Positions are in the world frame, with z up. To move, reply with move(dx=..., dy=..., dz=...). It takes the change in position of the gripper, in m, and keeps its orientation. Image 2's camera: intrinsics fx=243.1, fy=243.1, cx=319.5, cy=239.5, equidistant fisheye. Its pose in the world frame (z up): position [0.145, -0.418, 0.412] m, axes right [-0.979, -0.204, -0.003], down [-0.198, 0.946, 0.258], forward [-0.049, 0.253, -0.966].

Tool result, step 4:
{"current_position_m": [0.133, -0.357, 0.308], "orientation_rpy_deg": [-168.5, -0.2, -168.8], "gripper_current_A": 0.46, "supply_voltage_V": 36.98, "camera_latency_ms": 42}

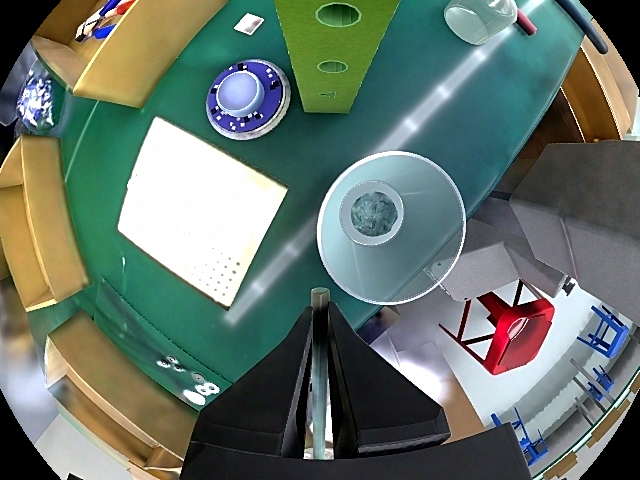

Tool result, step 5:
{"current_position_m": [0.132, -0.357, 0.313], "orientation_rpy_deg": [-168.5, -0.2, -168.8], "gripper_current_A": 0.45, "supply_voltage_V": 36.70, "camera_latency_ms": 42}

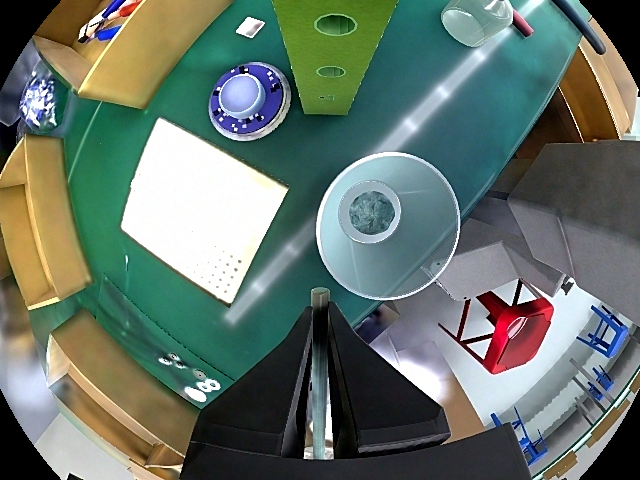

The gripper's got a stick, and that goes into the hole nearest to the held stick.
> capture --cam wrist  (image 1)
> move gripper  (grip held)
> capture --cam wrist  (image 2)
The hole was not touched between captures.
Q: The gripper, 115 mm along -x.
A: move(dx=-0.115, dy=0.000, dz=0.000)
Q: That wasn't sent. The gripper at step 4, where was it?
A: [0.133, -0.357, 0.308]
